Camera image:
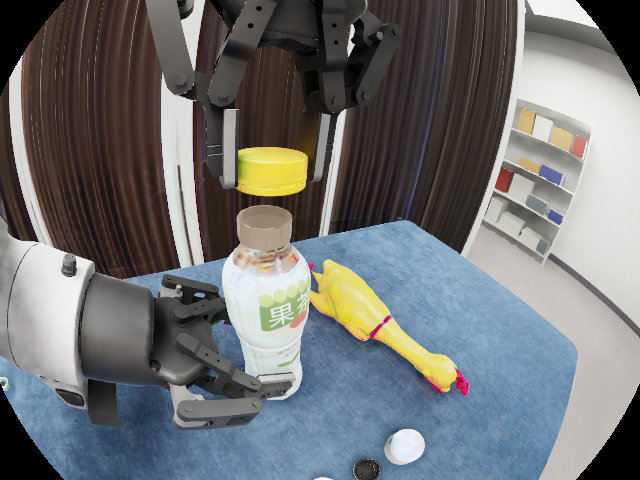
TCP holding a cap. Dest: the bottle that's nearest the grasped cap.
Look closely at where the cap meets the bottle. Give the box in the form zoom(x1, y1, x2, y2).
zoom(190, 120, 350, 280)
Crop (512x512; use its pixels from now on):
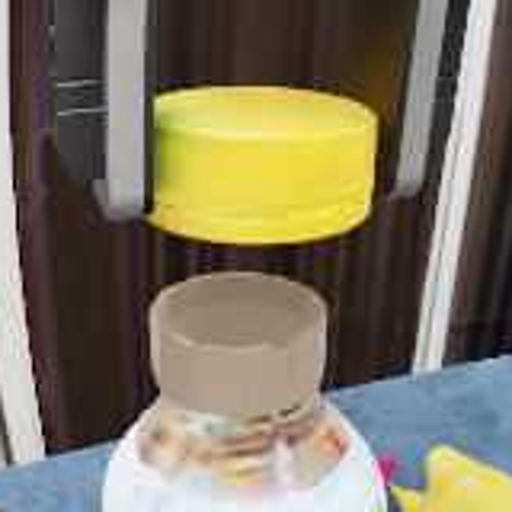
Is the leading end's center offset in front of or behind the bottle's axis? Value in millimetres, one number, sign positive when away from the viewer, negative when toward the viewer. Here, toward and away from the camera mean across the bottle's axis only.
-6
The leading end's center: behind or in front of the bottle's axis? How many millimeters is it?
6 mm in front
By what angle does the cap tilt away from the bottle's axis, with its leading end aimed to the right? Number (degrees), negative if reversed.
0.2
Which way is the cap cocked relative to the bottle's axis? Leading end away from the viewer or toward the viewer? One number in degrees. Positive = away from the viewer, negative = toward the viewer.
-0.1
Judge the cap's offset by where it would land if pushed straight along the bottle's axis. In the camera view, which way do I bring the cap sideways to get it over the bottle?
To the left
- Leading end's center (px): (253, 203)
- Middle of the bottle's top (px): (239, 307)
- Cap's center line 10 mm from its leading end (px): (255, 145)
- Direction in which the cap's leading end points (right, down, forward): [-0.11, 0.85, 0.51]
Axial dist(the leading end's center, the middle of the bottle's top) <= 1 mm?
No
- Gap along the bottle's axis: 23 mm
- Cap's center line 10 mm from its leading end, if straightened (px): (256, 145)
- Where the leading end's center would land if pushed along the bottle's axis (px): (250, 322)
